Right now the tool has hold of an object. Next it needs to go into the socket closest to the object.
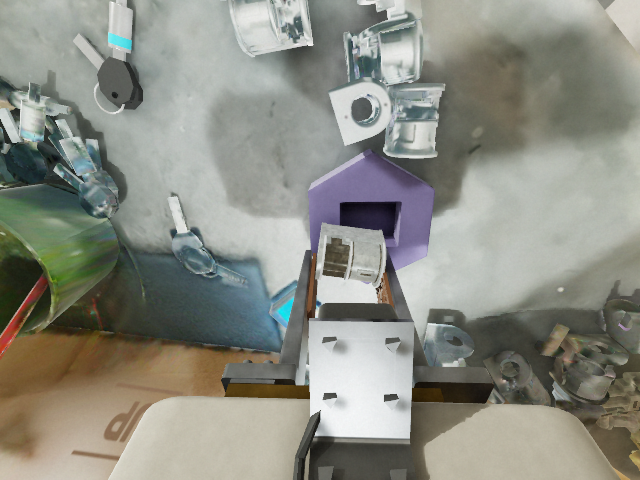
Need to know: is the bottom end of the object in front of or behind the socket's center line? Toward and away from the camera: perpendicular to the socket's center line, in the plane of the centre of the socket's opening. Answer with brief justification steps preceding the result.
Leading end at (348,245), socket at (369,224)
Gap along the axis ≈ 5.9 mm
Pushed straight in, it lands at (347,241)
Its miss has a component of 13.5 px away from the viewer
Scale that way ≈ 1.45 px/mm
Offset = 13.5 / 1.45 = 9.3 mm
=> Behind
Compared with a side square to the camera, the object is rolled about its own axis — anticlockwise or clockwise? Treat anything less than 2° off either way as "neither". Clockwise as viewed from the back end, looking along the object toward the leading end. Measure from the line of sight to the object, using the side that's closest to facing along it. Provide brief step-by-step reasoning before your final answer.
Across its leading end, its midline runs from (319,241) to (376,249)
Square to the camera, that would run from (319,247) to (377,243)
So it's rolled about 13° clockwise
=> Clockwise
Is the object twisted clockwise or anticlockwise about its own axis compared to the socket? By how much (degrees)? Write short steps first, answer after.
Across its leading end, its midline runs from (319,241) to (376,249)
Matched to the socket, that would run from (318,245) to (377,245)
So it's rolled about 9° clockwise
=> Clockwise, 9°
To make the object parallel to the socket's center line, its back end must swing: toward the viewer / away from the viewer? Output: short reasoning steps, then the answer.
Leading end at (348,245)
20 mm back along its center line: (349,264)
If it were straight, that would be at (348,259)
The difference has a component of 5.0 px away from the viewer
At about 1.57 px/mm, that's 5.0 / 1.57 = 3.2 mm
Its back end leans asin(3.2 / 20) = 9° that way, so its leading end points toward the viewer
=> Toward
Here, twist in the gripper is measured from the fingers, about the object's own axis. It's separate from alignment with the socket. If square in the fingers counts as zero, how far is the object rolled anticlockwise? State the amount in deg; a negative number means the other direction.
-9
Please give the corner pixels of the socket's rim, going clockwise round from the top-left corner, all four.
(339,201), (401,201), (398,246), (339,246)
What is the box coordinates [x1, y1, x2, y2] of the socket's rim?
[339, 201, 401, 246]
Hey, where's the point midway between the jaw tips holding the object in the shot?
(346,267)
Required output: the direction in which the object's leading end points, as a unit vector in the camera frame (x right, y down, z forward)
[0.05, -0.53, 0.85]
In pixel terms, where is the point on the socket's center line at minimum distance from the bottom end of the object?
(370,228)
